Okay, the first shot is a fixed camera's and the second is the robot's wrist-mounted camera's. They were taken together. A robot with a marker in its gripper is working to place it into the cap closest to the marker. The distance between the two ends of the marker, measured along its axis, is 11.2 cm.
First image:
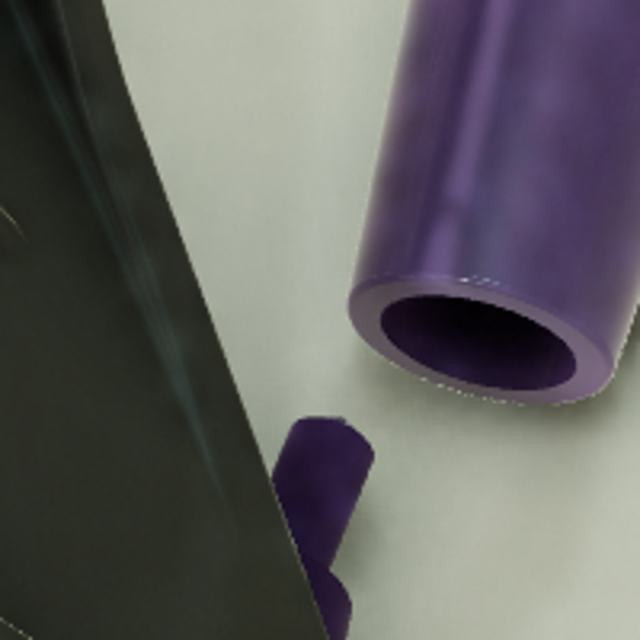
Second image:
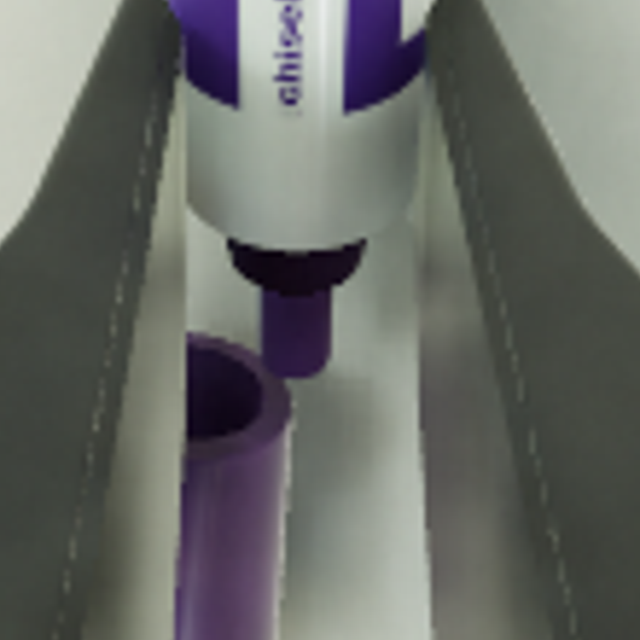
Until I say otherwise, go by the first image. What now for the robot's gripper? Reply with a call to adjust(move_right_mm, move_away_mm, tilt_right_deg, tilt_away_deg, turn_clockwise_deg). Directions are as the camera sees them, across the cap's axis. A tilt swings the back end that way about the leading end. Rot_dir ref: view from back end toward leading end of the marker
adjust(6.1, -4.7, 5, 11, 0)
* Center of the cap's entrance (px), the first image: (478, 343)
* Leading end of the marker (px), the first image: (342, 417)
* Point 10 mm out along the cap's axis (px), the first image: (433, 505)
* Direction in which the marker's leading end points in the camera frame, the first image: [0.31, -0.74, 0.60]
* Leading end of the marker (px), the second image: (294, 374)
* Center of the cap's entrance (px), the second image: (187, 391)
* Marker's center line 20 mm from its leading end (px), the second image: (297, 158)
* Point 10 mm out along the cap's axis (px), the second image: (202, 275)
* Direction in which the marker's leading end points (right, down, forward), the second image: [-0.04, 0.77, 0.64]
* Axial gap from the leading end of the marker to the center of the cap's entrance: 4.5 mm
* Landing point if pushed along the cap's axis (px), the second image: (286, 425)
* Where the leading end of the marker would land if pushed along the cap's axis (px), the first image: (362, 346)
